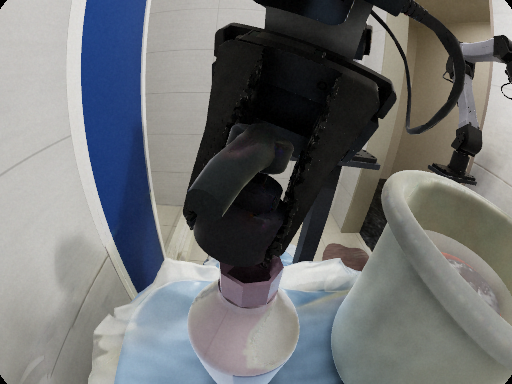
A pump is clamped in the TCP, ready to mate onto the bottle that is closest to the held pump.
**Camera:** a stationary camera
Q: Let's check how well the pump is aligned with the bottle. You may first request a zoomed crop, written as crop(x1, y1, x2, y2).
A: crop(70, 50, 370, 350)
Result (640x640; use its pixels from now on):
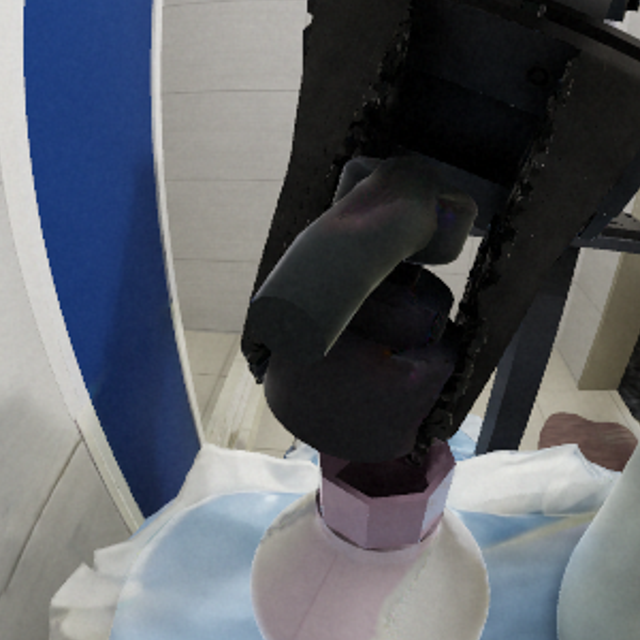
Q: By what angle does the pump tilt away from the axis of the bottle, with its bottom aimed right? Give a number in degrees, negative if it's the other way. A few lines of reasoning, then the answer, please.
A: Bottom at (347, 397)
30 mm back along its center line: (402, 245)
If it were straight, that would be at (354, 238)
The difference has a component of 48.1 px right
At about 6.8 px/mm, that's 48.1 / 6.8 = 7.1 mm
Its tail end leans asin(7.1 / 30) = 14° that way, so its bottom points left
Answer: -14
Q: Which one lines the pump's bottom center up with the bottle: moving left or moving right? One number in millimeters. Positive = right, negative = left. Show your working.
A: Bottom at (347, 397), bottle at (385, 450)
Gap along the axis ≈ 6.7 mm
Pushed straight on, it lands at (346, 424)
Its miss has a component of 40.2 px left
Scale that way ≈ 5.49 px/mm
Offset = 40.2 / 5.49 = 7.3 mm
Answer: 7.3
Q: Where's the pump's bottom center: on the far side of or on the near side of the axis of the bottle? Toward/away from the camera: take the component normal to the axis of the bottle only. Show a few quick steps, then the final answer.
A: Bottom at (347, 397), bottle at (385, 450)
Gap along the axis ≈ 6.7 mm
Pushed straight on, it lands at (346, 424)
Its miss has a component of 22.6 px to the far side
Scale that way ≈ 3.85 px/mm
Offset = 22.6 / 3.85 = 5.9 mm
Answer: Far side
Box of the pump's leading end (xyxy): [263, 346, 427, 463]
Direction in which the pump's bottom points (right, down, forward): [-0.32, 0.85, 0.42]
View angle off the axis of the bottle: 43°
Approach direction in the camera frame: [-0.09, 0.88, 0.48]
